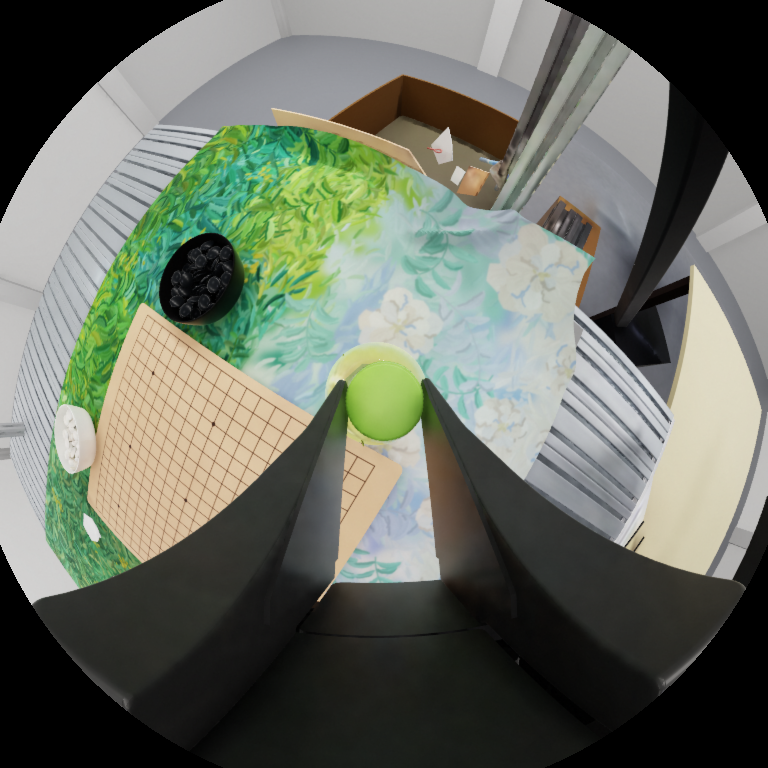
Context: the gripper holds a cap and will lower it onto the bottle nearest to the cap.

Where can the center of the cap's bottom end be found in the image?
[384, 399]
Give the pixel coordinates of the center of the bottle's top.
[372, 392]
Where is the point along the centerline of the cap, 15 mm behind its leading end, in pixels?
[384, 402]
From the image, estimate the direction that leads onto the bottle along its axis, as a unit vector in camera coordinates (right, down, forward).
[0.00, 0.05, 1.00]
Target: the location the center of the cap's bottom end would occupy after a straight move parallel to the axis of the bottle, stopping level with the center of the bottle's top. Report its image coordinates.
[384, 399]
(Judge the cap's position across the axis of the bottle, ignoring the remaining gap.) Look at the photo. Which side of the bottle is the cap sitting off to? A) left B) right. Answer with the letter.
B
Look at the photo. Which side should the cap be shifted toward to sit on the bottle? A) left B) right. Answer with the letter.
A
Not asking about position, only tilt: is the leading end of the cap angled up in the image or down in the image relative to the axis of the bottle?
up
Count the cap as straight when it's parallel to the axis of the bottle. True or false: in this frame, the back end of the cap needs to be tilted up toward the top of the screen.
True
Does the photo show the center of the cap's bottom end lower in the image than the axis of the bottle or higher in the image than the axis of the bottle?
lower
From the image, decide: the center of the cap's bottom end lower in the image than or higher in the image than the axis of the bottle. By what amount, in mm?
lower, 3.1 mm
